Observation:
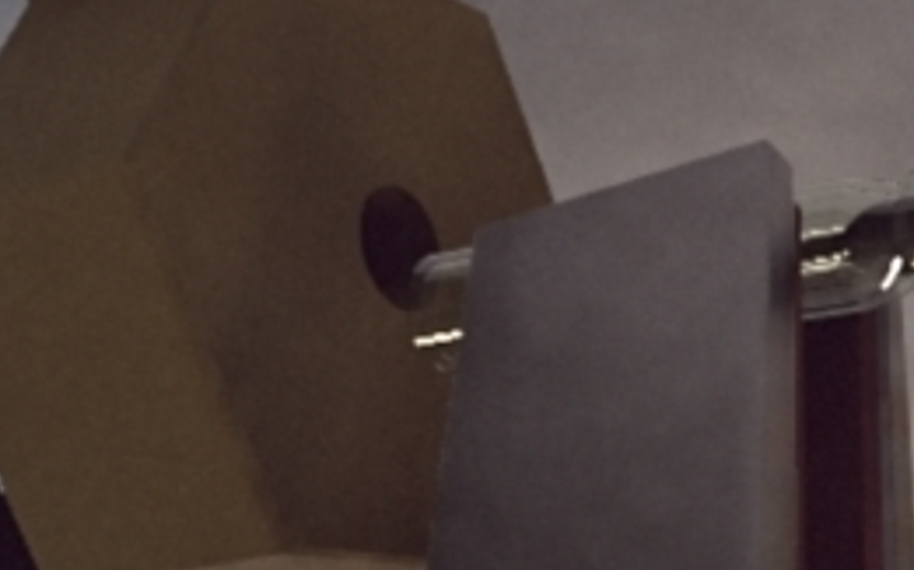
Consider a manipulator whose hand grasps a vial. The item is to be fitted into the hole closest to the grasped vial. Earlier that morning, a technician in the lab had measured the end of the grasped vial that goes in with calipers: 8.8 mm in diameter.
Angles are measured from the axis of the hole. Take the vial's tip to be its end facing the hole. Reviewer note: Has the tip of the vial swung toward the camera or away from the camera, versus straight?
The tip has swung 2° away from the camera.
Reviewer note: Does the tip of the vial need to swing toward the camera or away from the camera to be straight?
The tip needs to swing 2° toward the camera.
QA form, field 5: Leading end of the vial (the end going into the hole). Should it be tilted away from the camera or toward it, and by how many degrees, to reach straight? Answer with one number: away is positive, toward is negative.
-2°
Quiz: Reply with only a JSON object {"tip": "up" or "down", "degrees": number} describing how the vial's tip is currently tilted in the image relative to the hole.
{"tip": "up", "degrees": 3}
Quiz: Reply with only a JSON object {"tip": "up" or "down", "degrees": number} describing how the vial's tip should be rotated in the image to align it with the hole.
{"tip": "down", "degrees": 3}
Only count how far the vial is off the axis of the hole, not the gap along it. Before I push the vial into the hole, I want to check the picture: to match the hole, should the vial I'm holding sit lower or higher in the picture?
higher
